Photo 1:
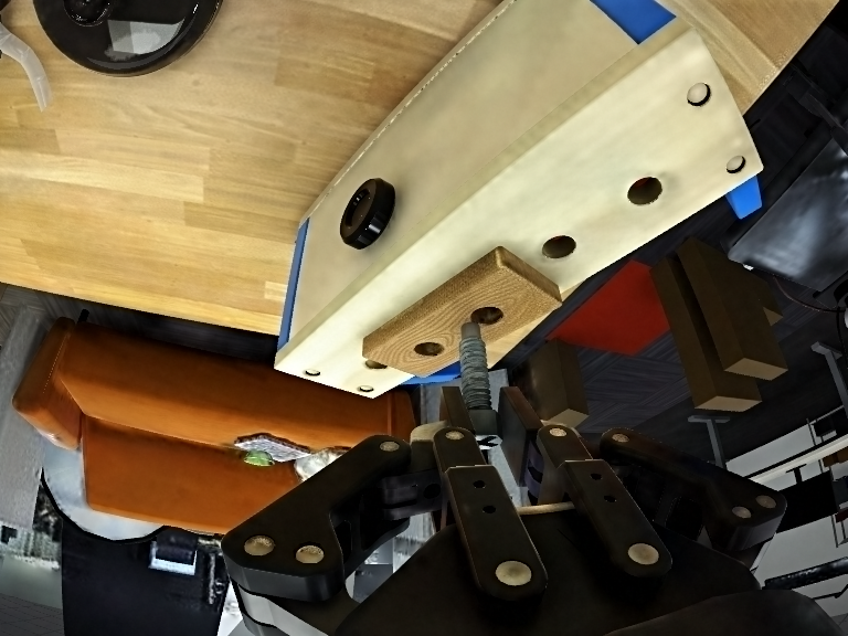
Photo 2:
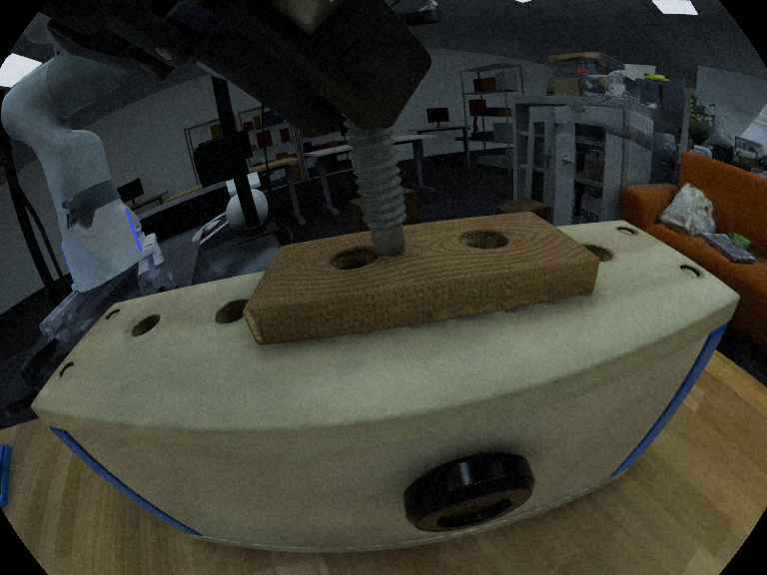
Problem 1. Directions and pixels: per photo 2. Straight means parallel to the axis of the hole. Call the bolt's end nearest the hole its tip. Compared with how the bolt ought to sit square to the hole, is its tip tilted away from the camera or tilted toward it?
Away from the camera
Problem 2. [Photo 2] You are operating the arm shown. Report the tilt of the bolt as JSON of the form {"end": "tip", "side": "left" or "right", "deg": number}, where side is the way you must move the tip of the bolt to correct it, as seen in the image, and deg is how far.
{"end": "tip", "side": "left", "deg": 2}
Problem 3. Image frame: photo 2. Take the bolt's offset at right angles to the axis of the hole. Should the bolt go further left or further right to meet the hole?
left
